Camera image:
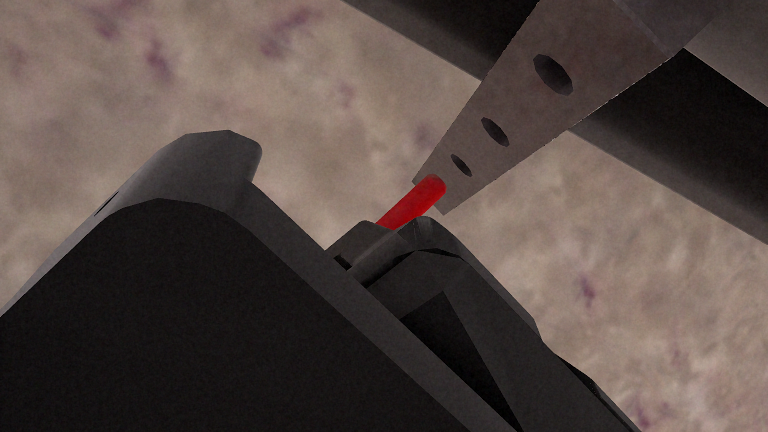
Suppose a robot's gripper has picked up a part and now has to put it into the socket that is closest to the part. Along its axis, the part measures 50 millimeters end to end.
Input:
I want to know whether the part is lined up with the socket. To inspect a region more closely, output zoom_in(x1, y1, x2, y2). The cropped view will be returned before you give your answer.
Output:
zoom_in(350, 50, 570, 270)
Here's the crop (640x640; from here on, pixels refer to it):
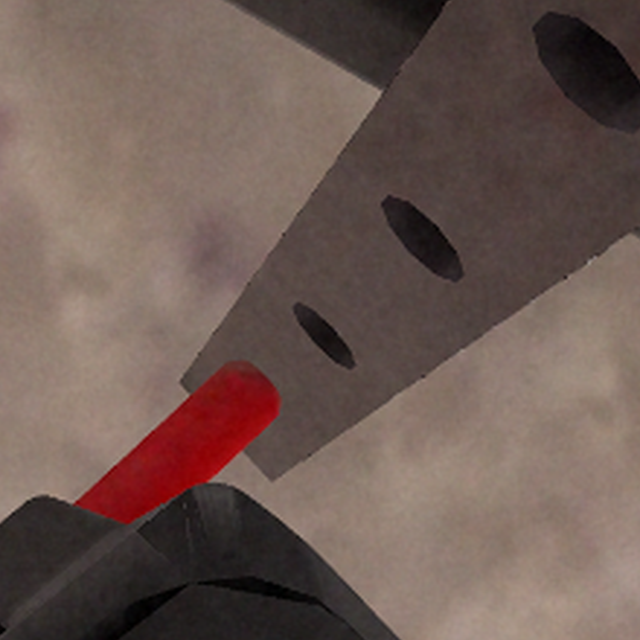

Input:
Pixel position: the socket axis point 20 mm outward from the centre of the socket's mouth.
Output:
(243, 404)

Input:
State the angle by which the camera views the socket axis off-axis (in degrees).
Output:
70.6

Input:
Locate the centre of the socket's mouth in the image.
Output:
(422, 239)

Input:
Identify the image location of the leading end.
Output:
(265, 377)

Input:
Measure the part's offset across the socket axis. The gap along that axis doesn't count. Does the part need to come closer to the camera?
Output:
Yes.

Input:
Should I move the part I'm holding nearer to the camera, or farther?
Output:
I should move it nearer.

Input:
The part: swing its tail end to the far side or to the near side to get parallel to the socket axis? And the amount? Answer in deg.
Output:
0.7° to the far side

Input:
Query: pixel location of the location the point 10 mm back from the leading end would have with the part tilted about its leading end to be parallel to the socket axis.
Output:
(175, 460)

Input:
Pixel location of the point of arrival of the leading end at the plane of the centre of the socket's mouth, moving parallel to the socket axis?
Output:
(412, 241)
